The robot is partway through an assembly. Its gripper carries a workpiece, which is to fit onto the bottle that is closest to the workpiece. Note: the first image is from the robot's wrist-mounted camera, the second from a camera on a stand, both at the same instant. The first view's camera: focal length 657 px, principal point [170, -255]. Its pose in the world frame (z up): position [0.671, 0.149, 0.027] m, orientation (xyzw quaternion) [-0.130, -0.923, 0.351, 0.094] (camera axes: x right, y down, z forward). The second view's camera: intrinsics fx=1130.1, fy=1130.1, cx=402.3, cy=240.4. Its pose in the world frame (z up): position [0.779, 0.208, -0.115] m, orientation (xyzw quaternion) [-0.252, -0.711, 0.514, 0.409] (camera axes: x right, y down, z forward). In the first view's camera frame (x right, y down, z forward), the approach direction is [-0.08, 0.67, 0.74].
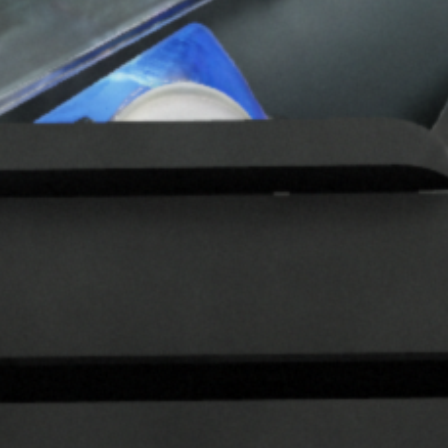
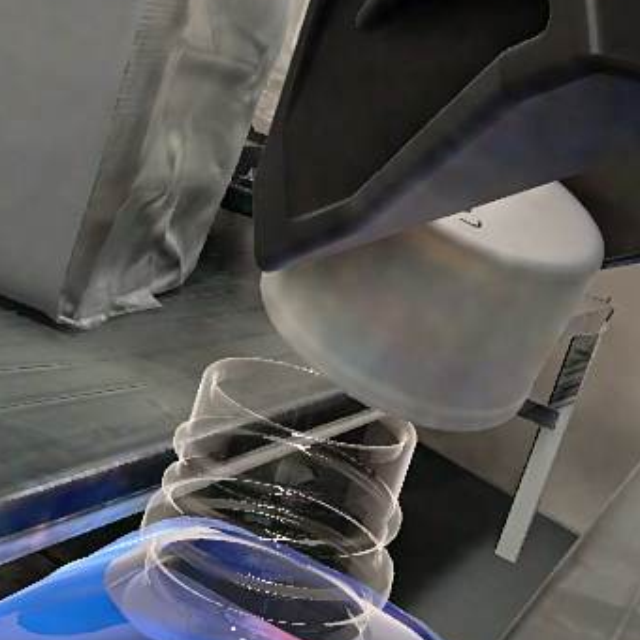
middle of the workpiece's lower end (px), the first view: [184, 182]
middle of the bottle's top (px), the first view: [169, 146]
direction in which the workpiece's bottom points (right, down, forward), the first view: [0.01, 0.40, 0.92]
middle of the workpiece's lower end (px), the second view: [395, 330]
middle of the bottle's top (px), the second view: [312, 399]
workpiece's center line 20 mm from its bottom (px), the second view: [458, 214]
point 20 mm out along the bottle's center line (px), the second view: [355, 272]
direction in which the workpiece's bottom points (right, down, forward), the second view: [-0.42, 0.80, 0.43]
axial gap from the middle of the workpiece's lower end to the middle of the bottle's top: 15 mm
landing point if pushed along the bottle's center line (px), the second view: [360, 430]
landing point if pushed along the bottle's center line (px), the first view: [178, 194]
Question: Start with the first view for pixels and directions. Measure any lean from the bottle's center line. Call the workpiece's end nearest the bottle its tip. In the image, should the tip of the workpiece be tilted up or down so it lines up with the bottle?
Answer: down
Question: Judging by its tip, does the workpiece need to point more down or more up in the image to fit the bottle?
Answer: down
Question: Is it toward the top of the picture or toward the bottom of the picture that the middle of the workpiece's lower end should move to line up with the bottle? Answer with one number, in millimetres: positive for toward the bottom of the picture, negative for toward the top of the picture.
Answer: -10
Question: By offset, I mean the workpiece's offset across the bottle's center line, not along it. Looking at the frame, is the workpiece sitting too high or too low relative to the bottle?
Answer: Too low
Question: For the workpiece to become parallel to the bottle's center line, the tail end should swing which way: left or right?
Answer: right
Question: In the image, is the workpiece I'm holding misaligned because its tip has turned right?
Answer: Yes
